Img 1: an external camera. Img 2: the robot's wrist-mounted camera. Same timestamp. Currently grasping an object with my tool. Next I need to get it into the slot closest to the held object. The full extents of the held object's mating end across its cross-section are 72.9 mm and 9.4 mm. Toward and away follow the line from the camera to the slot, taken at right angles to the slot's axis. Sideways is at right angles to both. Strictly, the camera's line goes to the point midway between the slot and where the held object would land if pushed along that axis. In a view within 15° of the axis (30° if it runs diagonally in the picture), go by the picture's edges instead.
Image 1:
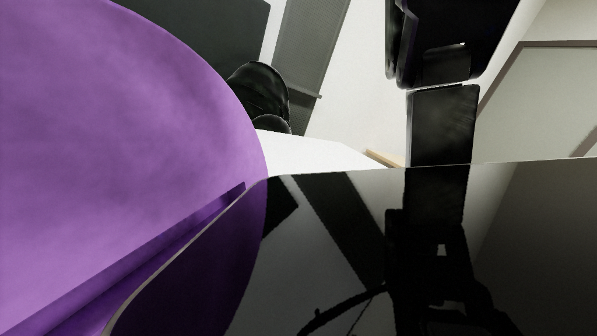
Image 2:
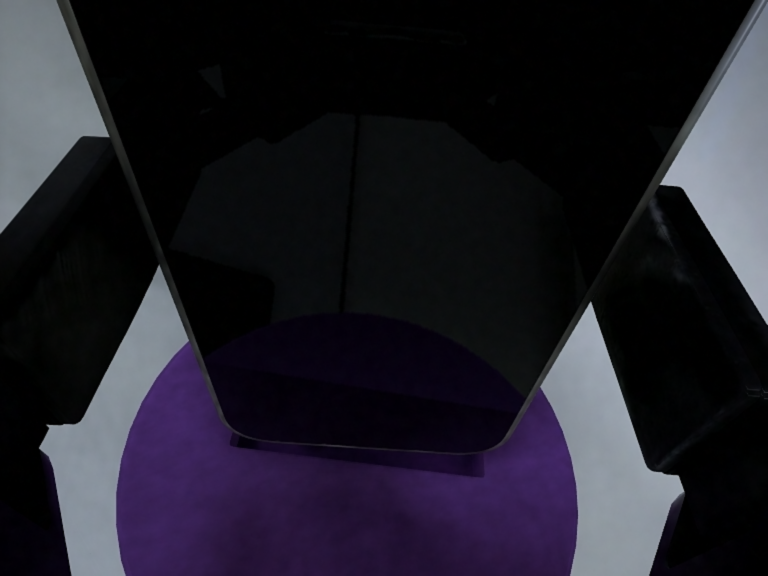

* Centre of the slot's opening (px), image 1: (187, 235)
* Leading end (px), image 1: (219, 228)
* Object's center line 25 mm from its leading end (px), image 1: (297, 229)
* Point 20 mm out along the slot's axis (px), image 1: (239, 238)
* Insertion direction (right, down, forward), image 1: [-0.96, 0.04, 0.29]
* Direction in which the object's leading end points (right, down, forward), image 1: [-0.97, 0.06, 0.22]
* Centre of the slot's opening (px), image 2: (360, 443)
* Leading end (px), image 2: (364, 433)
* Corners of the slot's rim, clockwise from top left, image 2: (239, 409), (482, 440), (484, 478), (228, 446)
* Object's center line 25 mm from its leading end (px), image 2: (369, 386)
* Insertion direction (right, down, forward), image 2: [-0.14, 0.65, 0.74]
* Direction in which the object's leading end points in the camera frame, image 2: [-0.07, 0.66, 0.75]
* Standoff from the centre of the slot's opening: 13 mm
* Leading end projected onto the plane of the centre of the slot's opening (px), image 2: (359, 453)
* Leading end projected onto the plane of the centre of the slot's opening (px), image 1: (185, 226)
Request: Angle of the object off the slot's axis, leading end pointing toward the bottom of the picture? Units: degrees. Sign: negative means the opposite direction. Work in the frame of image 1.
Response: +2
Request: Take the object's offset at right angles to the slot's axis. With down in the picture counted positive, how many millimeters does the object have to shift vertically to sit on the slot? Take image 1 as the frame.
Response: 2 mm
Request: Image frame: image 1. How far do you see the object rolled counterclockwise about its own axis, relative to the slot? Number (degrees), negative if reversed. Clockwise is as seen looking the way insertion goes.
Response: +2
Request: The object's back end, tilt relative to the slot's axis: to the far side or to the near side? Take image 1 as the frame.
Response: Far side
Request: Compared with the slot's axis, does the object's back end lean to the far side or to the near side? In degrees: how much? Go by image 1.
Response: 3° to the far side
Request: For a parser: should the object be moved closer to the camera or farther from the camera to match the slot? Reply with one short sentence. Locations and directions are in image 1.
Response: It should be moved farther from the camera.
